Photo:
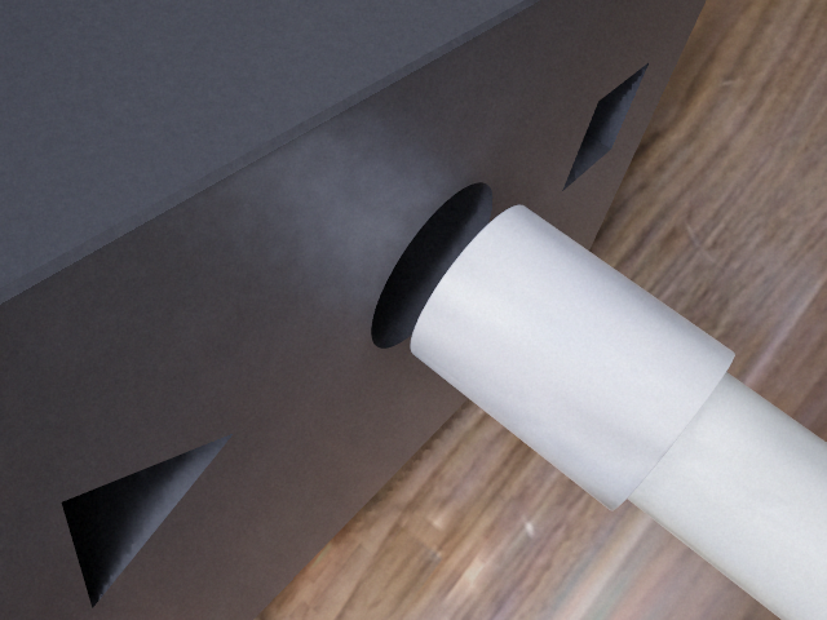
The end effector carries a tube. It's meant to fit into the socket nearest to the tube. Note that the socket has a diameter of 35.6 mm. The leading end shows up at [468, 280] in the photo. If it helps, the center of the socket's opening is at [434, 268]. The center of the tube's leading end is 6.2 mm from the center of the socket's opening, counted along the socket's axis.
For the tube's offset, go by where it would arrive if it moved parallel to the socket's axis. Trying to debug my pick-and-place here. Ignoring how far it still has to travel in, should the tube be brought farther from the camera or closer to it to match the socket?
Closer

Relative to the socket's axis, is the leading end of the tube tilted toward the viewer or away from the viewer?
toward

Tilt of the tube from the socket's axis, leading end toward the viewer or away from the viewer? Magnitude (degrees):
3° toward

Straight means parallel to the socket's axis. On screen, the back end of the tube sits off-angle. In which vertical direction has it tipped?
Down

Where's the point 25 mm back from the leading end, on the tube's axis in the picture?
[580, 364]

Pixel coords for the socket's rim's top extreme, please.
[489, 186]

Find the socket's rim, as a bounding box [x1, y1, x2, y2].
[371, 182, 492, 348]

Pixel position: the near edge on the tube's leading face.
[449, 267]

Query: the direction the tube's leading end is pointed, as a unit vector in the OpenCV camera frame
[-0.76, -0.59, 0.26]

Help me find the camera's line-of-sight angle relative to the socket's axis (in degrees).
72

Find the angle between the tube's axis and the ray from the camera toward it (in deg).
77

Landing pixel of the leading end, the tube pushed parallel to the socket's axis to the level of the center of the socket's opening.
[442, 263]

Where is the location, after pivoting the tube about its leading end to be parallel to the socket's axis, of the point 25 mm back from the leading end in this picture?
[583, 358]
